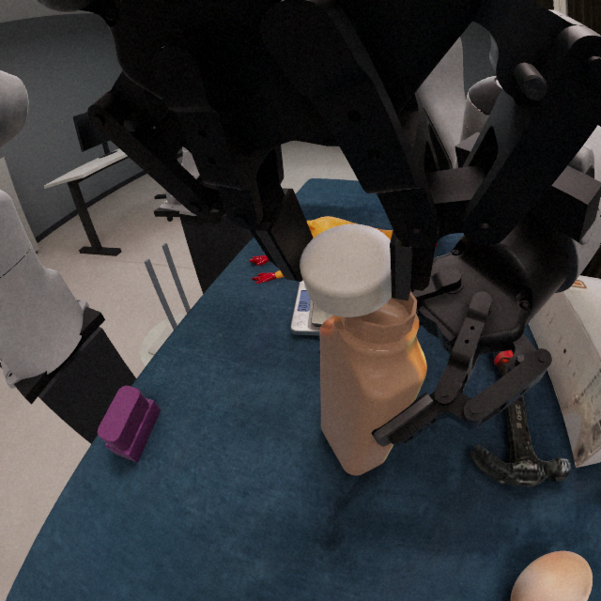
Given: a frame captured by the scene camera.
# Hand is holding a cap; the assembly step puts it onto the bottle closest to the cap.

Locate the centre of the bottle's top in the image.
(379, 299)

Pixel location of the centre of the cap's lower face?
(351, 279)

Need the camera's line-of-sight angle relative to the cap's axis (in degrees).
41

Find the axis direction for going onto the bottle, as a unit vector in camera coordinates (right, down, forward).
[0.06, 0.76, 0.64]

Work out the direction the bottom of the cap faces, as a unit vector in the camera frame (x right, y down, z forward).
[0.22, 0.59, 0.78]

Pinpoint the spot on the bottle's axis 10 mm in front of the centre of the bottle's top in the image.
(381, 281)

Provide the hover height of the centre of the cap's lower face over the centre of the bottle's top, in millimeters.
8.2

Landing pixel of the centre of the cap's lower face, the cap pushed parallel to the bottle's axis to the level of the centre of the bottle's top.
(350, 293)

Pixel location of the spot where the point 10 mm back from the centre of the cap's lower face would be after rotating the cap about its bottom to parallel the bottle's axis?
(352, 259)

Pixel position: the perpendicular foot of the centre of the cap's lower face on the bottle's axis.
(381, 284)

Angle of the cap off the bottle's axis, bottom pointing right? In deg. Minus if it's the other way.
6

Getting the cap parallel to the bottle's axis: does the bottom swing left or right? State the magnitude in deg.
6 degrees left

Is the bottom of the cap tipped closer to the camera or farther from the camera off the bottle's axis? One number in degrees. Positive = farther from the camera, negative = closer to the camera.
14

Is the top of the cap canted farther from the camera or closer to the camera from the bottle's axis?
Closer

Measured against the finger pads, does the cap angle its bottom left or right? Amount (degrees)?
0 degrees

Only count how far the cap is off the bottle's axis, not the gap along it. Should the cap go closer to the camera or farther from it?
Closer

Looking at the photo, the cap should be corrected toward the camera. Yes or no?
Yes

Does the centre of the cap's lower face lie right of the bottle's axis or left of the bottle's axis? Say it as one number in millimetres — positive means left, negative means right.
13.4

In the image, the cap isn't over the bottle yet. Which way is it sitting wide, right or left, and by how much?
Left, 13.4 mm
